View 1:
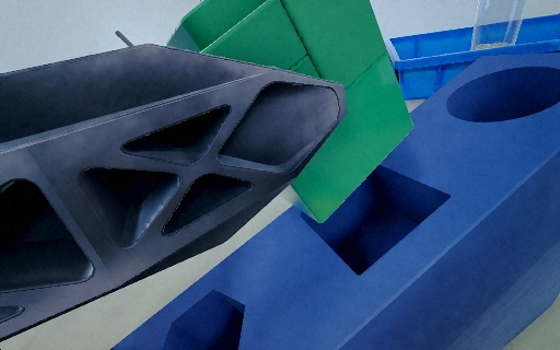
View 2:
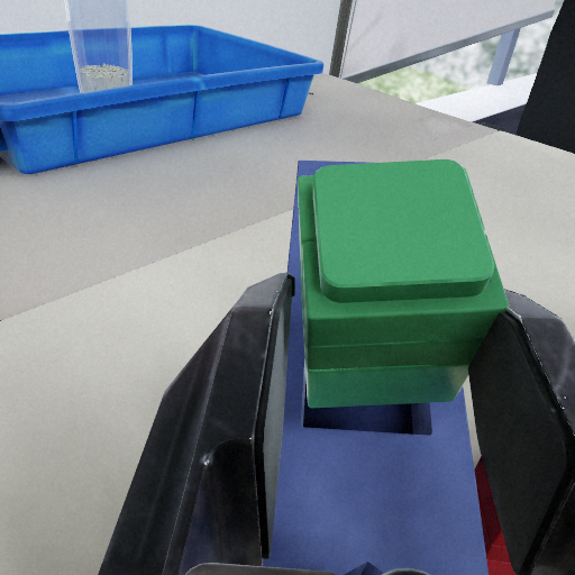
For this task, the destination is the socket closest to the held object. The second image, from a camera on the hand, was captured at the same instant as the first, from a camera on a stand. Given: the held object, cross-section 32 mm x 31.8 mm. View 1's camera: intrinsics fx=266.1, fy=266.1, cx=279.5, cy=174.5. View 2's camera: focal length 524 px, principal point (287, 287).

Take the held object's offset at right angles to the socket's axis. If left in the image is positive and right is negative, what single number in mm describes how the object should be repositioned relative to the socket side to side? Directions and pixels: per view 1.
-3.5 mm
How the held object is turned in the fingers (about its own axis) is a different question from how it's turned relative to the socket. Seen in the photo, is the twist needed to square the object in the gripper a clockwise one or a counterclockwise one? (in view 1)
It's a clockwise twist.
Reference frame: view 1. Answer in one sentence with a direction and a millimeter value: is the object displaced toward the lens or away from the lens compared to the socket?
It is displaced 0.9 mm toward the lens.
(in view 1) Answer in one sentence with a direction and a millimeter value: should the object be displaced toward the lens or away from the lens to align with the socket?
It should be displaced 0.9 mm away from the lens.
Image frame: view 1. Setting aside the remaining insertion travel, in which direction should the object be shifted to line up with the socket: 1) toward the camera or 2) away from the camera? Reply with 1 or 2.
2
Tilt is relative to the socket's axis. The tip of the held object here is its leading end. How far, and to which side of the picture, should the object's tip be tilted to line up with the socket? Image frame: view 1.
3° to the left
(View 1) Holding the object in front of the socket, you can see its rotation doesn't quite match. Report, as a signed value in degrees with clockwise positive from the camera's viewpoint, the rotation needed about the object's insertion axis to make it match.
+6 degrees
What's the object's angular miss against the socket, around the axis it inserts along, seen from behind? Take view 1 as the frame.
6 degrees counterclockwise
